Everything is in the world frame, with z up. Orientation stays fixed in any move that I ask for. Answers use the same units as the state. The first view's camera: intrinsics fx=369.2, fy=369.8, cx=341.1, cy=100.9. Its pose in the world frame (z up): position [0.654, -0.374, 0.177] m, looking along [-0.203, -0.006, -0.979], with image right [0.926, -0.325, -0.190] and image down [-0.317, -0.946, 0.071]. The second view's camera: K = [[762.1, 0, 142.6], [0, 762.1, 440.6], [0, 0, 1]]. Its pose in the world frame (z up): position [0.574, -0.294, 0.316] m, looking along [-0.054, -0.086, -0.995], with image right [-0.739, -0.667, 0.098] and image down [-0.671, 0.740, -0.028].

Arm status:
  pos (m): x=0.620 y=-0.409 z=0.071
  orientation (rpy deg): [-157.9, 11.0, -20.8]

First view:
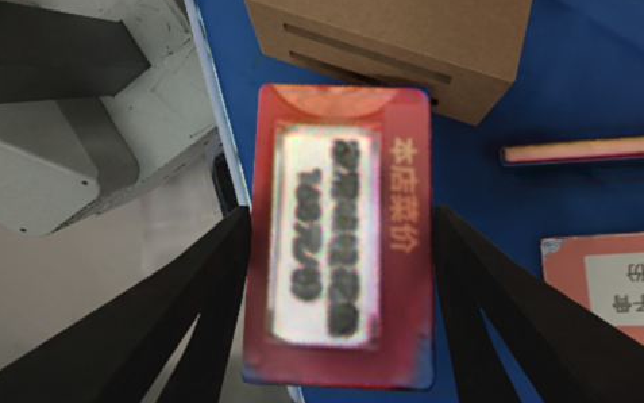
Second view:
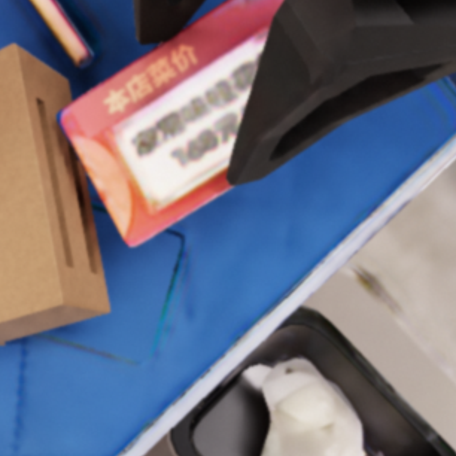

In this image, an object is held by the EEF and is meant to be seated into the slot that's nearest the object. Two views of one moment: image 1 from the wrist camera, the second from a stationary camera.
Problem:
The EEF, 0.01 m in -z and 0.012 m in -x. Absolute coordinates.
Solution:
x=0.608 y=-0.409 z=0.061
